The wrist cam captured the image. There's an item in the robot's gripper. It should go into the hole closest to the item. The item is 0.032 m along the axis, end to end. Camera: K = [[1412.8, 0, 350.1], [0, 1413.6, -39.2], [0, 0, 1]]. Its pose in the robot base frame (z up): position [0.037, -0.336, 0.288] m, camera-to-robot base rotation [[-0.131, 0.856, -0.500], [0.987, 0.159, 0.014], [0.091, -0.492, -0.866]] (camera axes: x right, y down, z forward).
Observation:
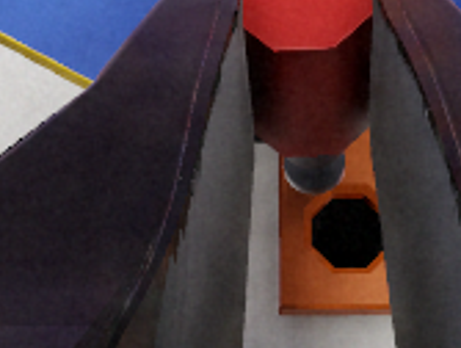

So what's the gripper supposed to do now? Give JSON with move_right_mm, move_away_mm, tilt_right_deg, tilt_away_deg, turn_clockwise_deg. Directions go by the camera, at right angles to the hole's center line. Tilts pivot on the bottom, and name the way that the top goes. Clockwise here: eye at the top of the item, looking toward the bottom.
{"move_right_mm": 4.2, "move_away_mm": -3.0, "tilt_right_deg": 8, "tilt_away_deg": -8, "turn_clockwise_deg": 0}

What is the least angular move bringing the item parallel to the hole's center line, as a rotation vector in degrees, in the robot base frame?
[-7, 9, 0]

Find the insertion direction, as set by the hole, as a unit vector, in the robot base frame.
[0.00, 0.00, -1.00]

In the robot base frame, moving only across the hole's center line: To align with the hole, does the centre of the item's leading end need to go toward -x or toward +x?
+x

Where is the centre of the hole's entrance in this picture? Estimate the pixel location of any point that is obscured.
(349, 227)

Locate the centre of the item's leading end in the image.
(316, 185)

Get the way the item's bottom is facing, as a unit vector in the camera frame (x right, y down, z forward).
[0.02, 0.63, 0.77]

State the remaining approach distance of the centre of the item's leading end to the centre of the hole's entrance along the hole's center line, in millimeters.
1.2 mm

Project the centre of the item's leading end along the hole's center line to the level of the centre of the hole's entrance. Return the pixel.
(315, 189)
